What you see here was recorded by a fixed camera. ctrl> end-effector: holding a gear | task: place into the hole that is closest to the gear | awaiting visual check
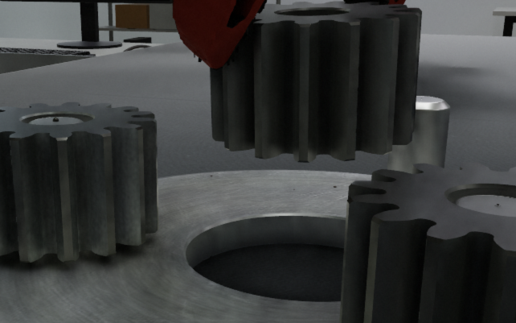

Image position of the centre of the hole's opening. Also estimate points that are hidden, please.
(304, 250)
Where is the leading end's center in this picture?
(311, 133)
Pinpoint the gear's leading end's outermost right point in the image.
(413, 133)
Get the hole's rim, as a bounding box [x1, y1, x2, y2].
[185, 213, 428, 300]
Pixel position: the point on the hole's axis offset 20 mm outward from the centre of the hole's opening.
(308, 158)
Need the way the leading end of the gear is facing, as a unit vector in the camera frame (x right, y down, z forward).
[0.04, 0.93, 0.36]
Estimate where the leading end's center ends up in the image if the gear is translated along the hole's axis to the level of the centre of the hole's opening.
(306, 237)
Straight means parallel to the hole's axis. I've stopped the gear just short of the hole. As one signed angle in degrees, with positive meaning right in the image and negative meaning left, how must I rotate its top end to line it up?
2°
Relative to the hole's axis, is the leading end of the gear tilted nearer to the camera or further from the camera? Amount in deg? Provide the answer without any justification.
further, 4°
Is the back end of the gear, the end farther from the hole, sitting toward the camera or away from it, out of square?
Toward the camera
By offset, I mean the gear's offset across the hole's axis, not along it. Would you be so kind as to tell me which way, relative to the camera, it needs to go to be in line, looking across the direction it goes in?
Toward the camera
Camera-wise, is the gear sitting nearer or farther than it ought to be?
farther
